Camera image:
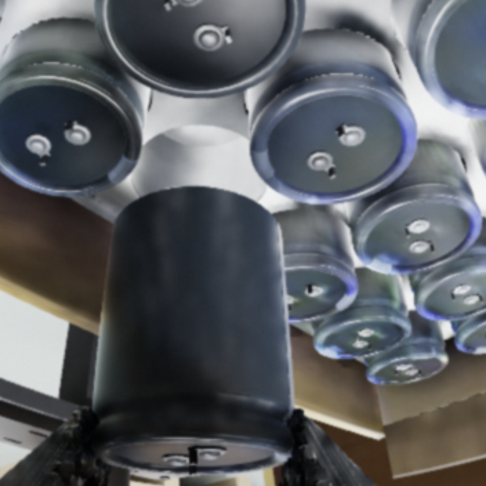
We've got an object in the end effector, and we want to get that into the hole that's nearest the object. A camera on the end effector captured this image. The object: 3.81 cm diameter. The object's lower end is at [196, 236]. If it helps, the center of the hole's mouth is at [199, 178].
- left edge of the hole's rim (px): [130, 175]
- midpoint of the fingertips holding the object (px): [193, 435]
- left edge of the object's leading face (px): [112, 234]
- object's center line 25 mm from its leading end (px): [194, 338]
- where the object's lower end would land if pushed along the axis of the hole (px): [200, 141]
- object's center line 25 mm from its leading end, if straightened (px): [193, 336]
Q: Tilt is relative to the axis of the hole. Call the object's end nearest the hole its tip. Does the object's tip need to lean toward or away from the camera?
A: It needs to lean away from the camera.
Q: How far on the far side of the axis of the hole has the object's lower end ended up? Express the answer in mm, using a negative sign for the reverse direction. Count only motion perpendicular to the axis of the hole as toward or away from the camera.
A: -14
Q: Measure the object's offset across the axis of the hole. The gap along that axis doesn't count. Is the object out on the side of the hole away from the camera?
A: No
